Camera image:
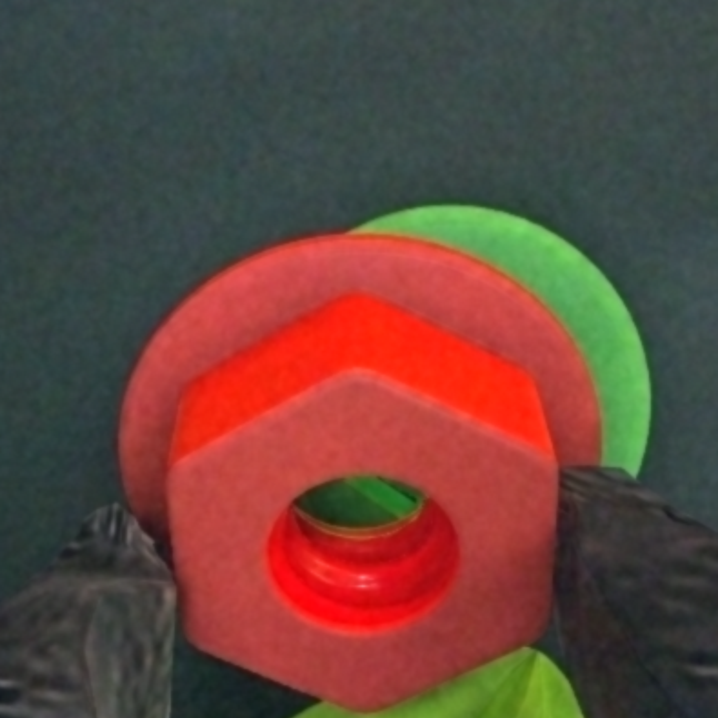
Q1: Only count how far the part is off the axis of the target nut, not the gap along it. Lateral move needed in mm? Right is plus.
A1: 7.8 mm
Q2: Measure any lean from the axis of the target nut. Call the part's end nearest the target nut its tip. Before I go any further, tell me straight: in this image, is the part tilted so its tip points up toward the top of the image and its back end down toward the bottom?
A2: Yes
